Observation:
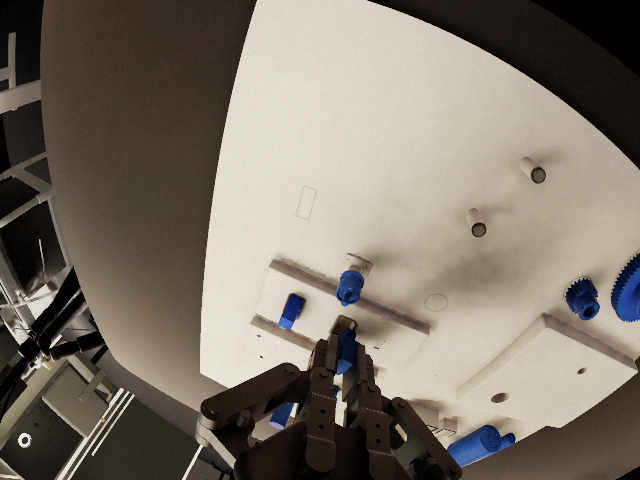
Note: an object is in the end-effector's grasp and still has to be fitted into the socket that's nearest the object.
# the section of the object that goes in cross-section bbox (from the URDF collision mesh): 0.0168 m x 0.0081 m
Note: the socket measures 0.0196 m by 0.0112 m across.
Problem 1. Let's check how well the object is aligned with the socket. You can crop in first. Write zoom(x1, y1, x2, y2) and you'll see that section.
zoom(300, 290, 400, 390)
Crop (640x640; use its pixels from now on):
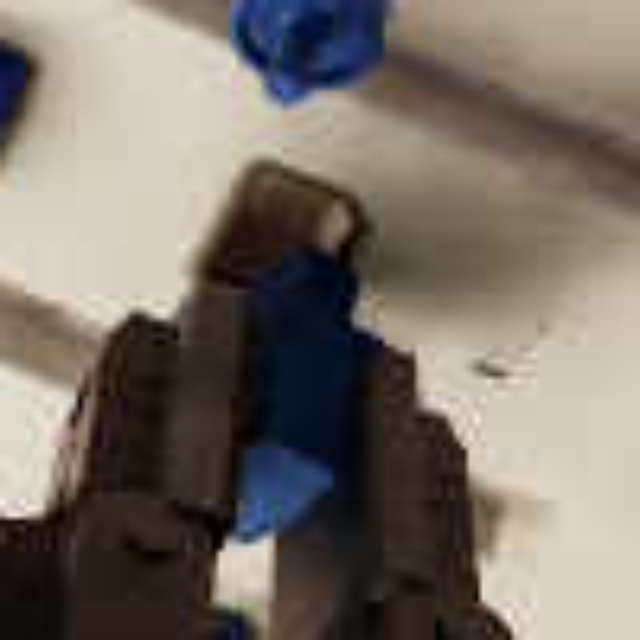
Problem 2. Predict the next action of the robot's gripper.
Tilt the object's back end 4 deg to the left and 6 deg nearer to the camera, pivoting on its leading end. Roll it 14 deg anticlockwise, as seen from its back end. Move the object 3 mm to the left and 3 mm nearer to the camera. Then guide it straight in.
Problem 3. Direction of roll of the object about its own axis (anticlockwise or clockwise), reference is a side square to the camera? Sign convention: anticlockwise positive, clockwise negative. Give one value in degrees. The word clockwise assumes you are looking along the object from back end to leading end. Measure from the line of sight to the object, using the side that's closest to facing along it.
-29
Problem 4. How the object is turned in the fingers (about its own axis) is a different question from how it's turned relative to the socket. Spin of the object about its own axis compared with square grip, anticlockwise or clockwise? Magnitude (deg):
14 deg clockwise
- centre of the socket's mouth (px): [280, 244]
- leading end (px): [295, 288]
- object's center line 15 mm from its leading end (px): [272, 405]
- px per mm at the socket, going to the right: 9.3
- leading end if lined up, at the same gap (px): [274, 264]
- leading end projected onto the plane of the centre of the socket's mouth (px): [301, 267]
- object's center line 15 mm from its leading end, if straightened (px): [265, 395]
